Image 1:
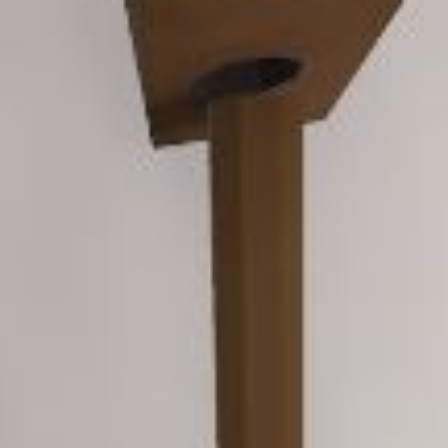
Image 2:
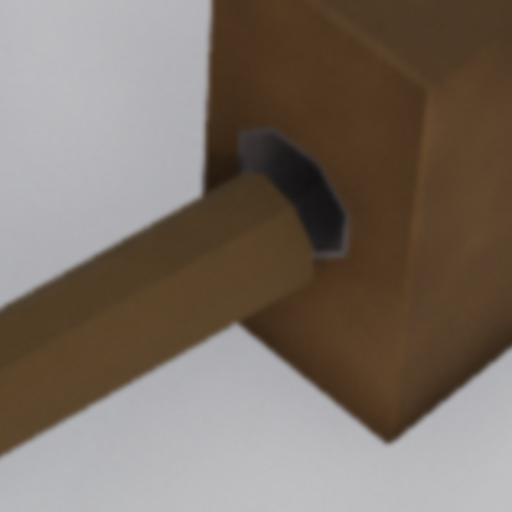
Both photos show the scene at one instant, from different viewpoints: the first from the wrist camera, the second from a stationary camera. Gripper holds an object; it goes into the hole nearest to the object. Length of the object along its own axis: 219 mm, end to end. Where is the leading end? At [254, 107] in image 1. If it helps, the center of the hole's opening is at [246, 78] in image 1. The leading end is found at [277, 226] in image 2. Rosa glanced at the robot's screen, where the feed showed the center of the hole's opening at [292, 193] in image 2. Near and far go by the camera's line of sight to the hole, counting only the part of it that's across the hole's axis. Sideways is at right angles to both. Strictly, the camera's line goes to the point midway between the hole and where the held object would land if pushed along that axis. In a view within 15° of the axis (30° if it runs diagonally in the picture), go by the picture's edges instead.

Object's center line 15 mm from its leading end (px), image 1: [257, 278]
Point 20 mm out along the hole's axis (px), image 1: [284, 308]
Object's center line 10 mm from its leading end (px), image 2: [162, 290]
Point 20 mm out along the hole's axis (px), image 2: [90, 346]
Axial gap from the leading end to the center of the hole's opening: 2.0 mm
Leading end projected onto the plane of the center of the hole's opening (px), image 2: [296, 211]
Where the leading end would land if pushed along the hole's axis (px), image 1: [250, 83]
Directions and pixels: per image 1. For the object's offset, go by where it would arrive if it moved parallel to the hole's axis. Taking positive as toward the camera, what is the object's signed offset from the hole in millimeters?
-1.7 mm
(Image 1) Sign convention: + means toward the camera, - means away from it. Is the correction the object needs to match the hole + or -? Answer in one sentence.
The correction is +.
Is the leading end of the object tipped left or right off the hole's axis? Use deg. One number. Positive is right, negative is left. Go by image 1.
9.3
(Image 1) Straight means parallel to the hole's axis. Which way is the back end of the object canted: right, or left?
It's canted left.
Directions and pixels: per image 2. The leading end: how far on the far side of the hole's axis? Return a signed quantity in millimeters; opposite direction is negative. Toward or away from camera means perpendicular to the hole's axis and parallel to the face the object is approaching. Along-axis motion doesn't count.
1.2
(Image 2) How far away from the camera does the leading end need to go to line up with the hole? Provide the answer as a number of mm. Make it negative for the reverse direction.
-1.2
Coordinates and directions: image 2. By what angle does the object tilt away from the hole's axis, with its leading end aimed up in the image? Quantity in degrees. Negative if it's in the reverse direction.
-7.3
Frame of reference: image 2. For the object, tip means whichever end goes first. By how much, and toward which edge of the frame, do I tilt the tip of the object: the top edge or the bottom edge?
7.3° toward the top edge
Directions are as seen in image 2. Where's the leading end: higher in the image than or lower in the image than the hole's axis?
Lower
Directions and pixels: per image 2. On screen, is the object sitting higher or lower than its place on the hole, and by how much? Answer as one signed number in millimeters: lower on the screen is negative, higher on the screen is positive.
-1.2 mm
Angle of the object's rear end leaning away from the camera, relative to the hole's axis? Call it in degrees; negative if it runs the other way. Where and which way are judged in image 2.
5.8
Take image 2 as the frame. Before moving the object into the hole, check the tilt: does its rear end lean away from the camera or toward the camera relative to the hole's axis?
Away
